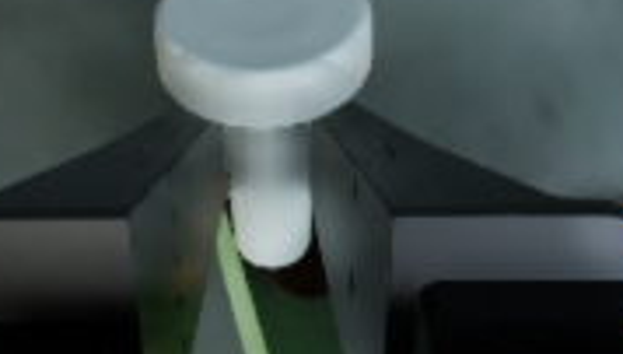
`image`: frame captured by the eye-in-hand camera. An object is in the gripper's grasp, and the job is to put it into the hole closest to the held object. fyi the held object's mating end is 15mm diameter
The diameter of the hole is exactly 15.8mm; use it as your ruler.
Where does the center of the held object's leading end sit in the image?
(272, 239)
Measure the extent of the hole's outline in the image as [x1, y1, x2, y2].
[267, 228, 351, 296]
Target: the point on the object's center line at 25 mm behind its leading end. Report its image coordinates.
(268, 144)
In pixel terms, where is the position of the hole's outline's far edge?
(308, 228)
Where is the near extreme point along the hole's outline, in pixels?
(310, 297)
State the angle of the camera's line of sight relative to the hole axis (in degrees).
35.7°
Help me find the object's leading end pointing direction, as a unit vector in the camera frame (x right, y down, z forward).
[0.06, 0.69, 0.72]
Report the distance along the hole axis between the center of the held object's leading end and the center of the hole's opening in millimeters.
5 mm
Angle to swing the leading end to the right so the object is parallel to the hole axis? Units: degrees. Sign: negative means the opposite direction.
-0.5
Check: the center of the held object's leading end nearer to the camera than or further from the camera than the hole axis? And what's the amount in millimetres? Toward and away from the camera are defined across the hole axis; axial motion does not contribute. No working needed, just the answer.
further, 1 mm
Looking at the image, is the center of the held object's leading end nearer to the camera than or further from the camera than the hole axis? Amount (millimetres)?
further, 1 mm
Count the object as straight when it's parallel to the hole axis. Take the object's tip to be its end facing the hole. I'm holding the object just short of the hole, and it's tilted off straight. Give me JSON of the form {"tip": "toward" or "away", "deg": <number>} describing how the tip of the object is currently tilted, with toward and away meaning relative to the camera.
{"tip": "toward", "deg": 3.0}
